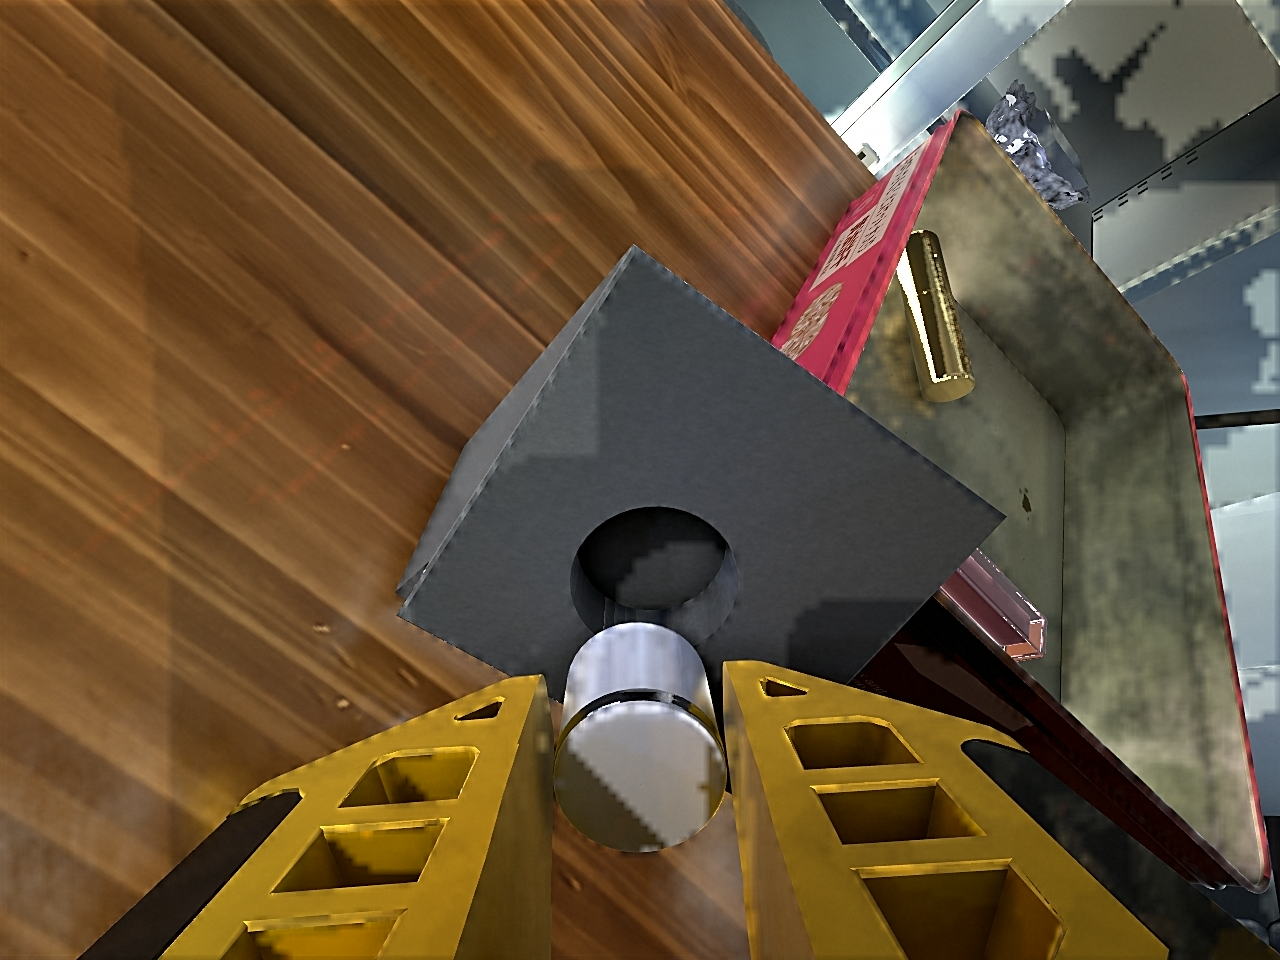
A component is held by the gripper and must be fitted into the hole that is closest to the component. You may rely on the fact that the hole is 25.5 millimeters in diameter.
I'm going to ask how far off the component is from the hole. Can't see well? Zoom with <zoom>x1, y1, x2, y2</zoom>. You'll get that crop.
<zoom>390, 380, 970, 960</zoom>
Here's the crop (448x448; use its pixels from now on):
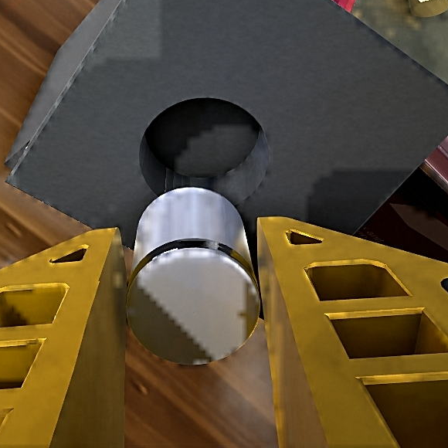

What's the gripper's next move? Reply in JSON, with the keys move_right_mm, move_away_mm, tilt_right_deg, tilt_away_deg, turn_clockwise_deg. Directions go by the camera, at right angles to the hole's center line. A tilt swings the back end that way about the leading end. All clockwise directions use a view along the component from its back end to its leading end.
{"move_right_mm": 3.3, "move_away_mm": -15.8, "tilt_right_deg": -1, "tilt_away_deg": 5, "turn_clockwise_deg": 0}
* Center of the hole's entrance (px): (204, 157)
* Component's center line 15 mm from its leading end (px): (192, 282)
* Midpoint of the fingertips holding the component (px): (189, 239)
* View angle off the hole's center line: 30 degrees
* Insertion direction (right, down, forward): [-0.02, -0.35, 0.94]
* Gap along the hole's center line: 2.7 mm
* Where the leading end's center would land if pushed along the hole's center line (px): (190, 225)
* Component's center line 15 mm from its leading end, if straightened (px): (191, 289)
